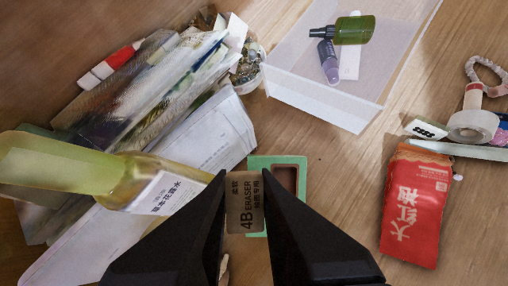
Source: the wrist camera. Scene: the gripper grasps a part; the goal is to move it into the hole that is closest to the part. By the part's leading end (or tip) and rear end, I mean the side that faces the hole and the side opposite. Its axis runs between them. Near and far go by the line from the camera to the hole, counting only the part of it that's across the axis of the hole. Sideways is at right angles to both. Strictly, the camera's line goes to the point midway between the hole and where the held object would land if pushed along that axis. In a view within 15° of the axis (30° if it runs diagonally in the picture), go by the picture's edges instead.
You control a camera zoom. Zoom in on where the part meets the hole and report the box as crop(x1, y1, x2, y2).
crop(140, 100, 310, 270)
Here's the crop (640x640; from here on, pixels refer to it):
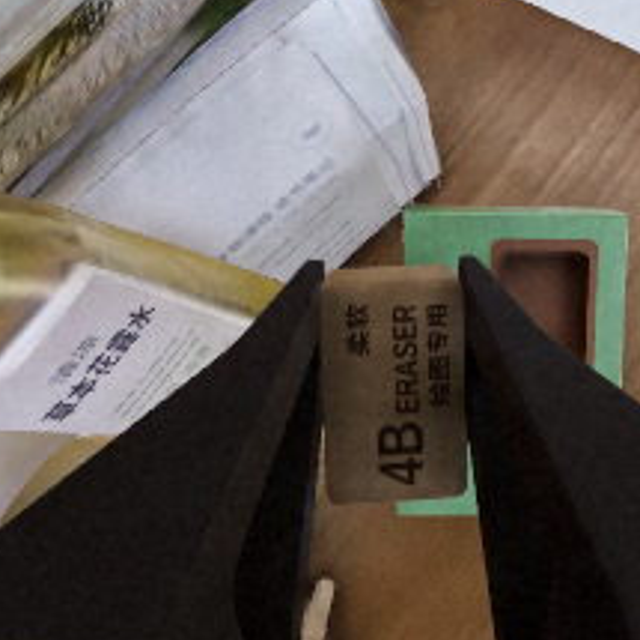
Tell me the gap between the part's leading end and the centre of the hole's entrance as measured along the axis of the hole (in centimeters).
5.47
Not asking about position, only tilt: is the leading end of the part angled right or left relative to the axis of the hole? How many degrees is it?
1° left
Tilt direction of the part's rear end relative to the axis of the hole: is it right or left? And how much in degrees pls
1° right
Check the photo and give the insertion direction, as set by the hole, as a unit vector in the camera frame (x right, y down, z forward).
[-0.05, -0.05, 1.00]
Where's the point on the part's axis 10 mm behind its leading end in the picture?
x=394, y=386
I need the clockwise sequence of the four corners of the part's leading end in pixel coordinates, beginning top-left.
x=325, y=267, x=455, y=262, x=461, y=459, x=333, y=467
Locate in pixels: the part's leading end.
x=394, y=365
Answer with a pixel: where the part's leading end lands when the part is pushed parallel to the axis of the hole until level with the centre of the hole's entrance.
x=395, y=292
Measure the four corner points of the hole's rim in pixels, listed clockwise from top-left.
x=498, y=251, x=589, y=252, x=584, y=392, x=494, y=391
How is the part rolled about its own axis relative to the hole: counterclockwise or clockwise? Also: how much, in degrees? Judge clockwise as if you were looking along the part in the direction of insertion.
3° counterclockwise
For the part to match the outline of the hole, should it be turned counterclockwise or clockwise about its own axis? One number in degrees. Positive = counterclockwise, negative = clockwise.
-3
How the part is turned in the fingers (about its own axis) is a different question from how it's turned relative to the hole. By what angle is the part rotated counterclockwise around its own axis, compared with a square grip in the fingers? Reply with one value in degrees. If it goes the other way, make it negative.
1
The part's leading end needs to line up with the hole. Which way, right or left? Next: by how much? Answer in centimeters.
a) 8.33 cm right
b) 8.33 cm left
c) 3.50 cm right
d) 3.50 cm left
c
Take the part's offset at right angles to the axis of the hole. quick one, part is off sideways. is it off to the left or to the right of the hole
to the left
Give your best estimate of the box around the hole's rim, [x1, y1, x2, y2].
[494, 251, 589, 392]
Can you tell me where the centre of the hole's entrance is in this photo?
x=542, y=322
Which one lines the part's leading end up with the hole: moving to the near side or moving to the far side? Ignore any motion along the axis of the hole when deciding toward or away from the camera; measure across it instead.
far side
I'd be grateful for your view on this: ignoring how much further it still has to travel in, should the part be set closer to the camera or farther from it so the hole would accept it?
farther
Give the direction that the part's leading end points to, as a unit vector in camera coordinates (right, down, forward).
[-0.06, -0.05, 1.00]
